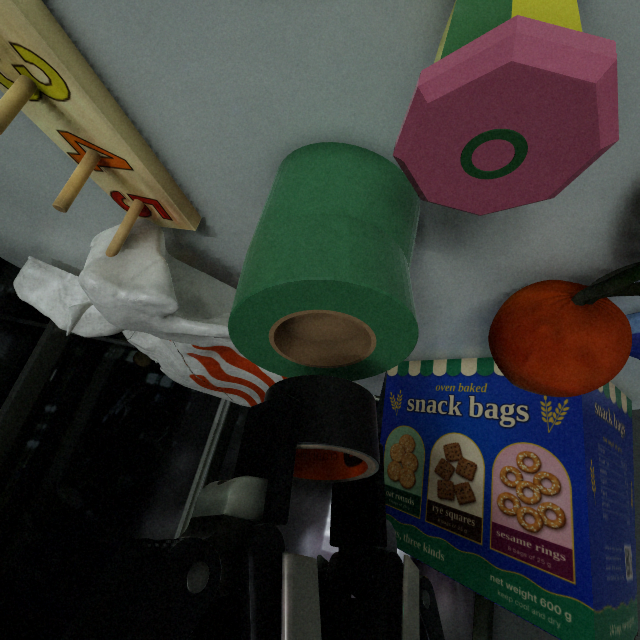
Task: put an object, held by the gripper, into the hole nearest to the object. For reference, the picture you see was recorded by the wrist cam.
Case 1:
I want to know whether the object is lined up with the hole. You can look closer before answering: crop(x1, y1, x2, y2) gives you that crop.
crop(140, 280, 390, 530)
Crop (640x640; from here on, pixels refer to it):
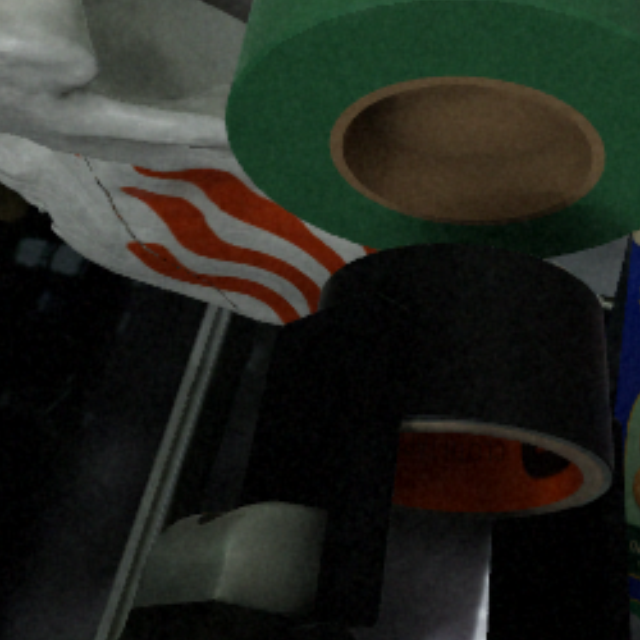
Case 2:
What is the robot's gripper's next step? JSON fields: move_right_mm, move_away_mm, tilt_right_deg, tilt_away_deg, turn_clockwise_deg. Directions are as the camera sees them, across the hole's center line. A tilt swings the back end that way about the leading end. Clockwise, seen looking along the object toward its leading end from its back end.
{"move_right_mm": -0.2, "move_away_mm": 3.0, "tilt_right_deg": 0, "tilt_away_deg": 4, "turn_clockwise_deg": 0}
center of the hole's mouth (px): [466, 160]
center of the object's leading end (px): [461, 314]
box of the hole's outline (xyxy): [342, 84, 592, 220]
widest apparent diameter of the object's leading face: 284 px
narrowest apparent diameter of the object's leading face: 129 px
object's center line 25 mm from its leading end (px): [453, 473]
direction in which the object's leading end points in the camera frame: [0.05, -0.76, 0.65]
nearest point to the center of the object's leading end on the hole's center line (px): [459, 320]
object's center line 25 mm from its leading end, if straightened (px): [453, 476]
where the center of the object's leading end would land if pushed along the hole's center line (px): [468, 152]
